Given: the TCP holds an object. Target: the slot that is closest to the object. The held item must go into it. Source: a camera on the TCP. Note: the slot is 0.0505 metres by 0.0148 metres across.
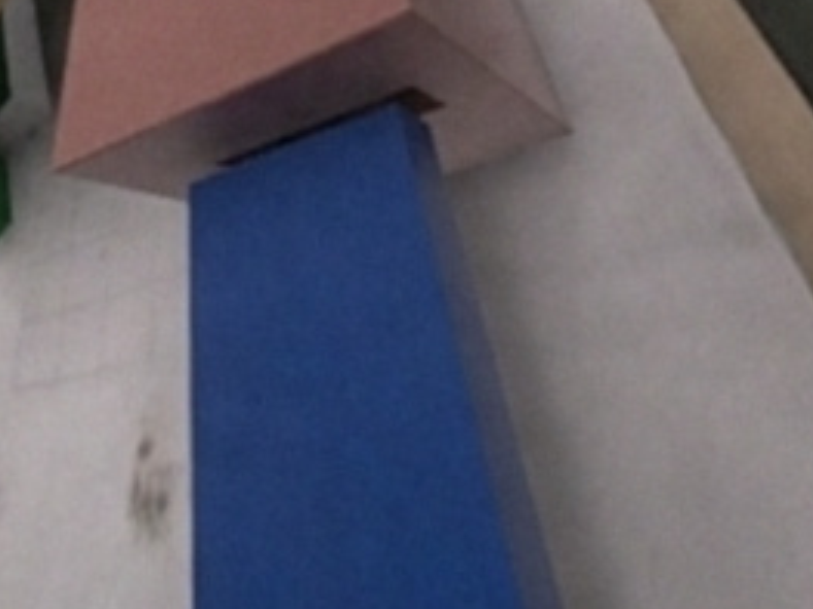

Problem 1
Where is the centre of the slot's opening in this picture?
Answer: (325, 136)

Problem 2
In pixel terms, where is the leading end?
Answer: (303, 154)

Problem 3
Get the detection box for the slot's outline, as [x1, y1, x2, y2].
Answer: [212, 84, 448, 176]

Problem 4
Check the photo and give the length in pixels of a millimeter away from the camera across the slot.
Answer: 1.7

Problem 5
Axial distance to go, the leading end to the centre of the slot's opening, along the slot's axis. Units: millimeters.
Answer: 4 mm

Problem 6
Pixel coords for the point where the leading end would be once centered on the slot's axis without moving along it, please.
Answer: (328, 157)

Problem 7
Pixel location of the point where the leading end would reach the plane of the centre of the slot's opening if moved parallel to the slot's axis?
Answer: (301, 132)

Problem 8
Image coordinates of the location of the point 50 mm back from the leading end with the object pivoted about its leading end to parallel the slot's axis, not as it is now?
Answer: (343, 500)

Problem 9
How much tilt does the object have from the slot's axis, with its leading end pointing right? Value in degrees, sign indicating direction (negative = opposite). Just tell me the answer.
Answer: -1.1

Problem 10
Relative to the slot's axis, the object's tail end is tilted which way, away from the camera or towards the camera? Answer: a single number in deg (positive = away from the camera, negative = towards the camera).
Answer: -0.5

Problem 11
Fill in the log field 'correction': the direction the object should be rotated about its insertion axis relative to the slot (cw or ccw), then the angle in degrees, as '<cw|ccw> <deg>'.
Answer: ccw 2.9

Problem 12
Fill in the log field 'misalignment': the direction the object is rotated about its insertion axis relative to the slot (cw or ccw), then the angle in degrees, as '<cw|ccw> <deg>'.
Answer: cw 2.9

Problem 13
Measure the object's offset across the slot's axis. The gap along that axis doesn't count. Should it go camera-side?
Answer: No.

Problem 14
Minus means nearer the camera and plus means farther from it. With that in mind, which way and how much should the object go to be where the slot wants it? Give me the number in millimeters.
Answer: +4 mm

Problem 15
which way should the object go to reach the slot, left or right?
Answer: right
